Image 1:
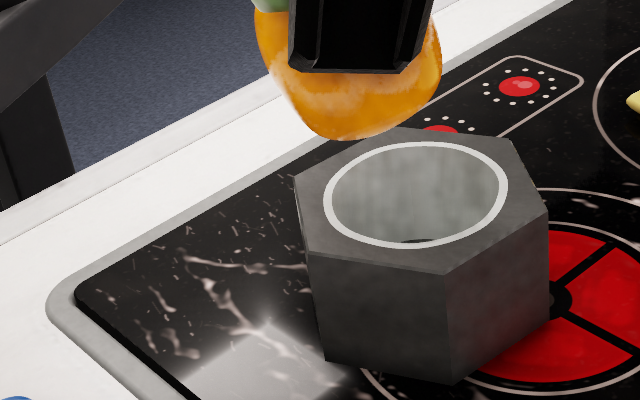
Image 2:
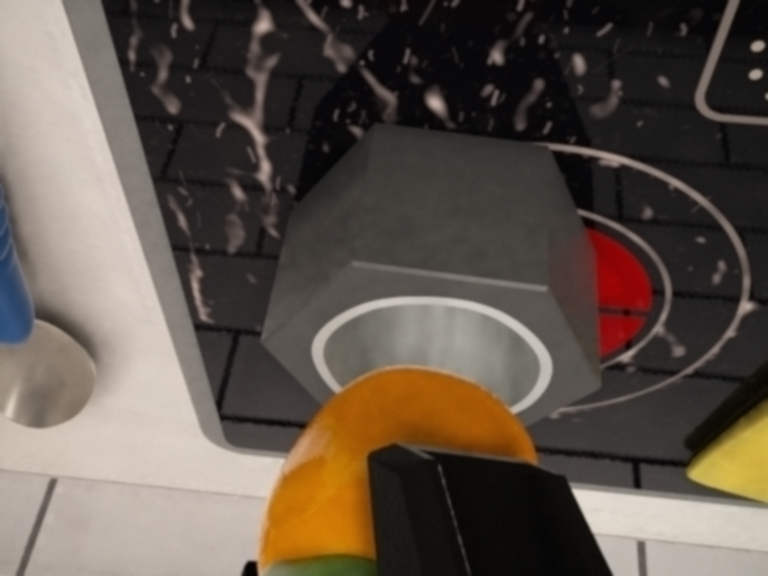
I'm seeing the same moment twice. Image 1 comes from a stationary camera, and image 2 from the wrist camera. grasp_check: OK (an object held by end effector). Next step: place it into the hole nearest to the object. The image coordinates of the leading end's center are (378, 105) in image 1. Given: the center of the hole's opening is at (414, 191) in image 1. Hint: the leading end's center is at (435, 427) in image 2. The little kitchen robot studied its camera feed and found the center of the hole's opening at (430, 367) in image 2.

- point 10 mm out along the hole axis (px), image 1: (410, 155)
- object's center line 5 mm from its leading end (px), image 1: (370, 88)
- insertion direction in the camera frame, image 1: [0.13, 0.82, 0.56]
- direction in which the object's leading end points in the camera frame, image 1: [0.39, 0.77, 0.51]
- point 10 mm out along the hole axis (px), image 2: (425, 415)
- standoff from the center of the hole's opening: 18.3 mm
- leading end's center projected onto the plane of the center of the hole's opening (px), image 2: (443, 333)
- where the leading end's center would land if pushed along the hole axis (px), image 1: (385, 171)
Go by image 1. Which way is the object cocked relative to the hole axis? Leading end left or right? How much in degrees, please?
15.9° right
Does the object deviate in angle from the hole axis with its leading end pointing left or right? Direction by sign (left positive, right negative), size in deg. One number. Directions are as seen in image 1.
-15.9
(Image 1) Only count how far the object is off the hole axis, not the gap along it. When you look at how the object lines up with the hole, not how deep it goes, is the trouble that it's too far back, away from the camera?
Yes
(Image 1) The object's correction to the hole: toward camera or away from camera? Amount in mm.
Toward camera, 9.6 mm.
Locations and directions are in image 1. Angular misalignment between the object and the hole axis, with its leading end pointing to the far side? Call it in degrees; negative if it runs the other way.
-0.9
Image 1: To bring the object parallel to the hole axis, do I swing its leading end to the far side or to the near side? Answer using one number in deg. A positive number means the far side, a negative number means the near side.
0.9
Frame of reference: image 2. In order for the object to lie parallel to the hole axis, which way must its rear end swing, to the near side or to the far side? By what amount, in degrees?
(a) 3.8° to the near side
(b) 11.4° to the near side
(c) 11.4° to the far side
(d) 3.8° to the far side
c
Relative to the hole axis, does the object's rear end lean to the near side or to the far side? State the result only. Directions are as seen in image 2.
near side
